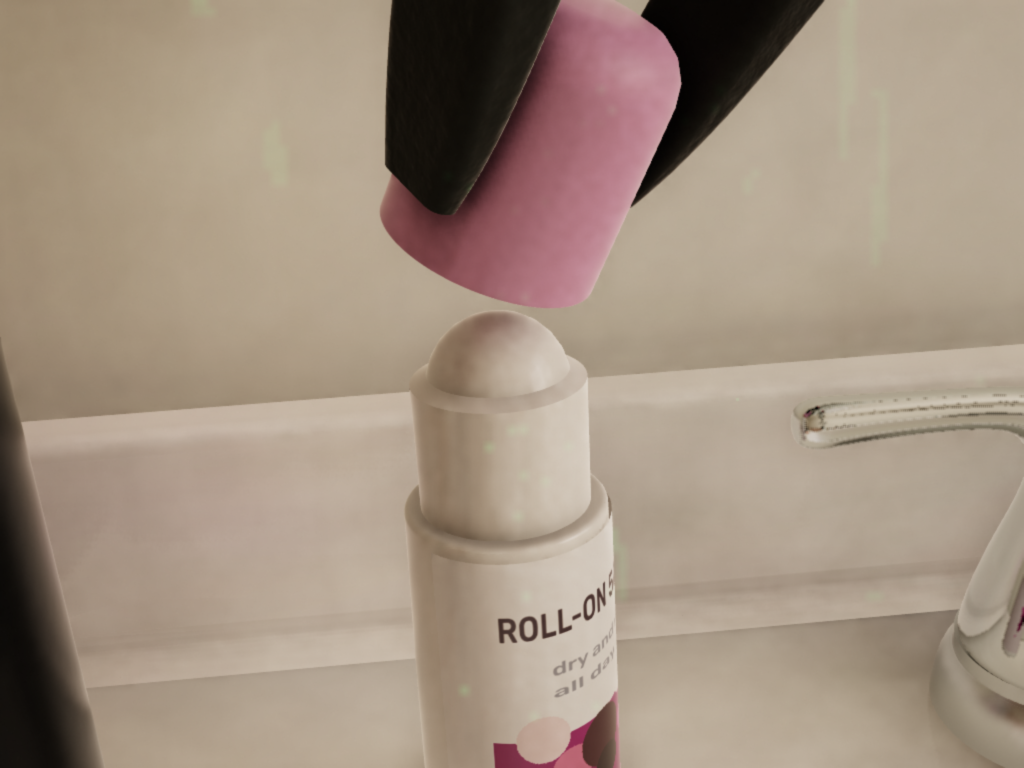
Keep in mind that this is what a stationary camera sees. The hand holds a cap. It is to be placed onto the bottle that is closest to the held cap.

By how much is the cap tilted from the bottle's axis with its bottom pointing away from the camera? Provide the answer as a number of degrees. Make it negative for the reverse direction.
10
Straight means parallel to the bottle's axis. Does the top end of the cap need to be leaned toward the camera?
No
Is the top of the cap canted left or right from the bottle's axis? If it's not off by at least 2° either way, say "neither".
right
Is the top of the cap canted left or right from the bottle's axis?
right
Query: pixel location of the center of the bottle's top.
(494, 314)
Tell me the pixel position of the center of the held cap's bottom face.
(487, 246)
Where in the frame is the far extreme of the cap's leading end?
(491, 205)
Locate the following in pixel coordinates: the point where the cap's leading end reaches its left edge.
(378, 210)
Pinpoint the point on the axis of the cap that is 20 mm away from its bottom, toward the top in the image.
(533, 134)
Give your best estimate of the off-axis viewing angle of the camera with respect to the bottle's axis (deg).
71
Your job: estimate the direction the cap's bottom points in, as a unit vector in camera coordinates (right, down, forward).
[-0.36, 0.80, 0.48]
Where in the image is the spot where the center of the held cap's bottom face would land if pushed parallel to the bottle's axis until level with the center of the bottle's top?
(491, 315)
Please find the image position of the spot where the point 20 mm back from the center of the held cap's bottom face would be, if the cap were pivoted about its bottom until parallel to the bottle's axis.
(479, 121)
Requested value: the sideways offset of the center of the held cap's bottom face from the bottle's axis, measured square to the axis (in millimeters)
0.5
